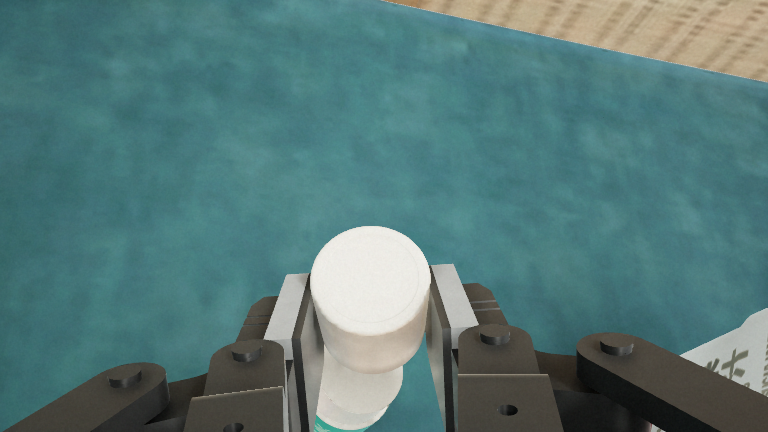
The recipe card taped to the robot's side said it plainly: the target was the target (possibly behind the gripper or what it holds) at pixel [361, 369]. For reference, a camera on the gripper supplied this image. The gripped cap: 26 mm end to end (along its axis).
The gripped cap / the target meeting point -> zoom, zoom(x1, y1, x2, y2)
zoom(240, 172, 500, 432)
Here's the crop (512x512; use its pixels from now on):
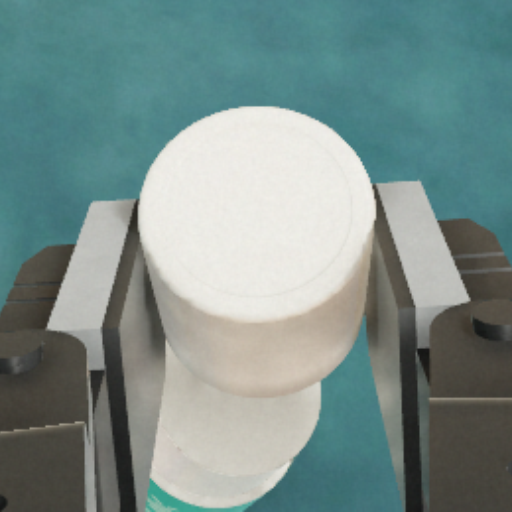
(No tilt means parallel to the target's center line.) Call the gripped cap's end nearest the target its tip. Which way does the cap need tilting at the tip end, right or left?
Left
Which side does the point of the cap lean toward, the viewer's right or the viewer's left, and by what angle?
The viewer's right, 15°
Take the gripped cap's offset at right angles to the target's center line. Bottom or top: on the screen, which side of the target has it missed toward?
top
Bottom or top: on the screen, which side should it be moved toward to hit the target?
bottom
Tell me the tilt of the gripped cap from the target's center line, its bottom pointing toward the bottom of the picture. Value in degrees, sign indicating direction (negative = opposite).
2
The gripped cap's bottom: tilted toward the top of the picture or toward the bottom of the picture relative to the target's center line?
Down
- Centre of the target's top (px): (238, 388)
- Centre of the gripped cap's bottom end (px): (261, 298)
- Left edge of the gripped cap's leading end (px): (158, 299)
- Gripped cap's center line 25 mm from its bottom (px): (256, 210)
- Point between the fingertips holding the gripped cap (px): (263, 293)
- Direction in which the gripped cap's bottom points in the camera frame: [0.01, 0.51, 0.86]
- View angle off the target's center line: 20°
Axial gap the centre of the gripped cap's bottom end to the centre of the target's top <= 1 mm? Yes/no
No
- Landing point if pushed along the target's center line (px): (239, 328)
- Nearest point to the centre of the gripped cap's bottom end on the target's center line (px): (261, 360)
